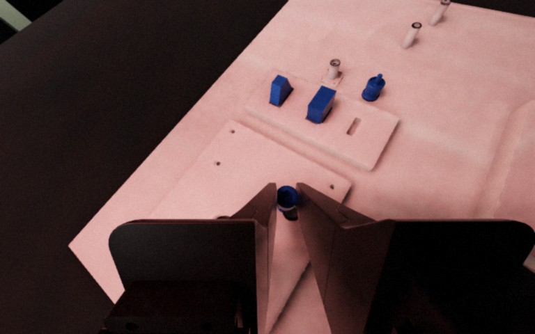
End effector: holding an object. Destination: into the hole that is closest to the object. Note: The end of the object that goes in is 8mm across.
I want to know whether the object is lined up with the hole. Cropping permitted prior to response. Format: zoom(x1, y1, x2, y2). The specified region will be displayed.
zoom(230, 150, 330, 250)
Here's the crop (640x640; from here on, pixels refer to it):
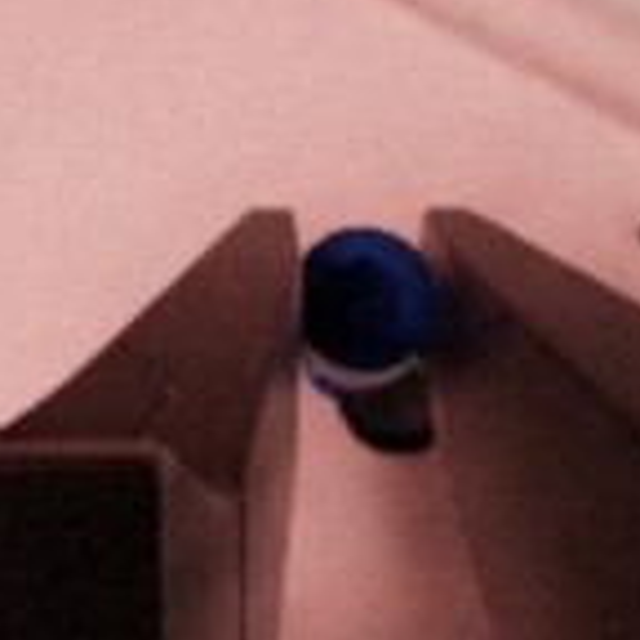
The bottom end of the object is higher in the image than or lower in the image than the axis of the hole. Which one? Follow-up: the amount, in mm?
higher, 3.0 mm
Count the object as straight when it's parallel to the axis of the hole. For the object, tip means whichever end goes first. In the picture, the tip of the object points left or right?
left
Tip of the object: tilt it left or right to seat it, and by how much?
Right by 8°
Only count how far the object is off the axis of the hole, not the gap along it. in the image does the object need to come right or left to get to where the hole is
right
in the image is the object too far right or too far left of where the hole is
too far left
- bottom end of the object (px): [339, 360]
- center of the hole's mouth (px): [396, 391]
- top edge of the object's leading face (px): [338, 321]
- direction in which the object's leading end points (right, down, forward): [0.00, 0.38, 0.92]
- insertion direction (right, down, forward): [0.14, 0.37, 0.92]
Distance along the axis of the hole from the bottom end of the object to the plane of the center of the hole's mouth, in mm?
Unclear from nearly end-on: probably 0 to 12 mm. A look from the side would help.
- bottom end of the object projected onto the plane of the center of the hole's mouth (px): [340, 364]
